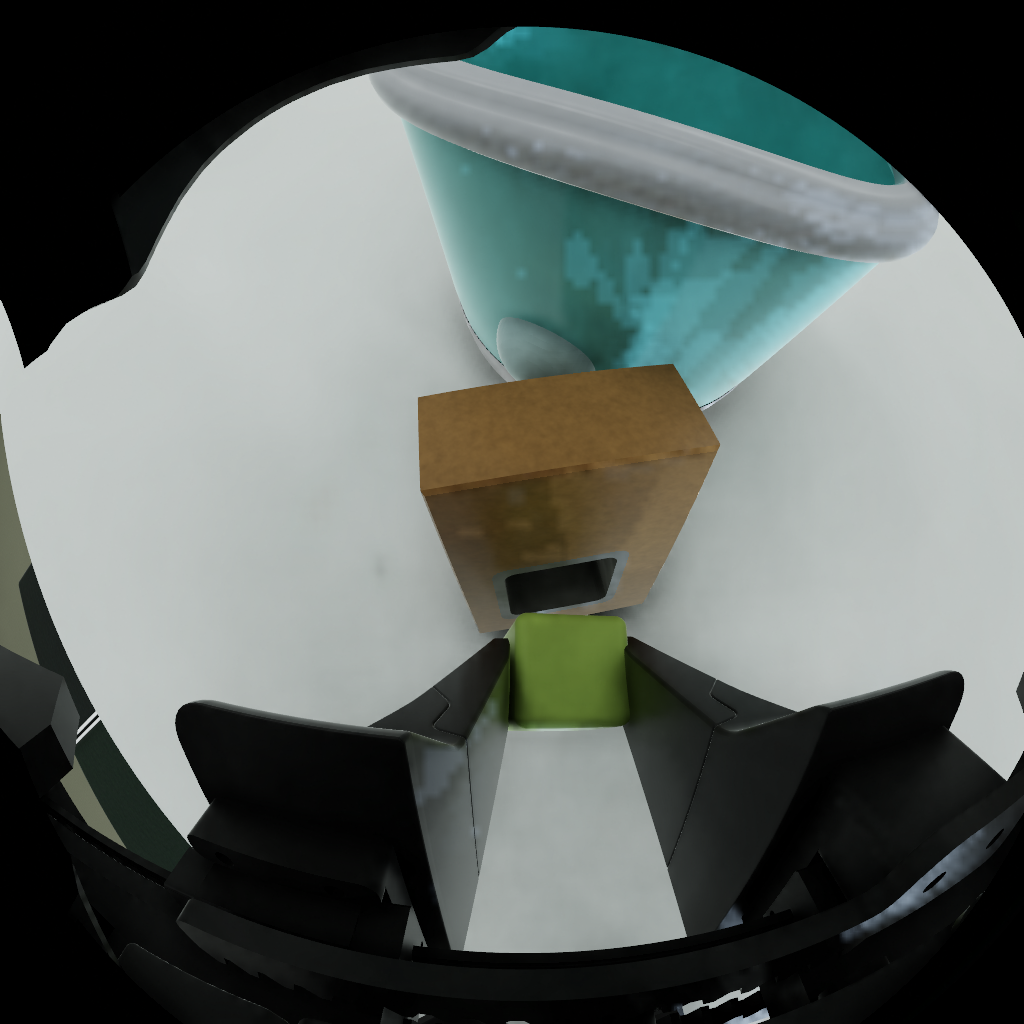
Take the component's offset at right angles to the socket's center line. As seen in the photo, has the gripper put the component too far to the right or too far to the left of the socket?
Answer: It has put it too far to the left.
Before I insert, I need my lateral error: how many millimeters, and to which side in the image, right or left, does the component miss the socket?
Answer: 2 mm, left
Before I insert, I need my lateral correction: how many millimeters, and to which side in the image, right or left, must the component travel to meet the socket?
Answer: 2 mm, right
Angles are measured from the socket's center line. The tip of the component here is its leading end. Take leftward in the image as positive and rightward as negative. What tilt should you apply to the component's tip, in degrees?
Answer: 10°
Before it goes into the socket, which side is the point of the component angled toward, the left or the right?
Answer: It's angled toward the right.
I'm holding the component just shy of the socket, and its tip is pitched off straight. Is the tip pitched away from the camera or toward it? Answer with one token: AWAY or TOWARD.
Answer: TOWARD
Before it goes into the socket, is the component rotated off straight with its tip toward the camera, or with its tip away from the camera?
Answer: It's rotated with its tip toward the camera.
